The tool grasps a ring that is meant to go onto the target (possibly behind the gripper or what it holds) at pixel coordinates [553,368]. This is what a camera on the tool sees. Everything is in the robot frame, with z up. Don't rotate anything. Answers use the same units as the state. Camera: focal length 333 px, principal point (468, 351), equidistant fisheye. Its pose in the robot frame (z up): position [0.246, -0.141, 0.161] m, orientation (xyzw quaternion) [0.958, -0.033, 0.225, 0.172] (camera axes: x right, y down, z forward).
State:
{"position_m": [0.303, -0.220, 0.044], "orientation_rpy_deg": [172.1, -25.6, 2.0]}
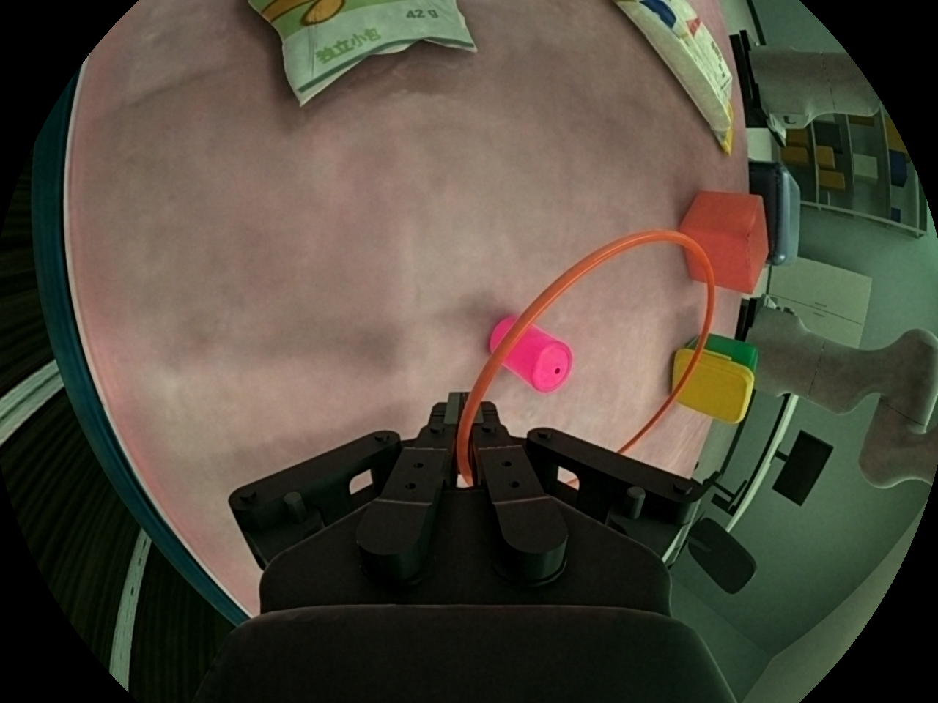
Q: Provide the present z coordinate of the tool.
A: 0.044 m

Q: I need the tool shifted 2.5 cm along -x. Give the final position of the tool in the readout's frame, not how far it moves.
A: [0.278, -0.220, 0.044]
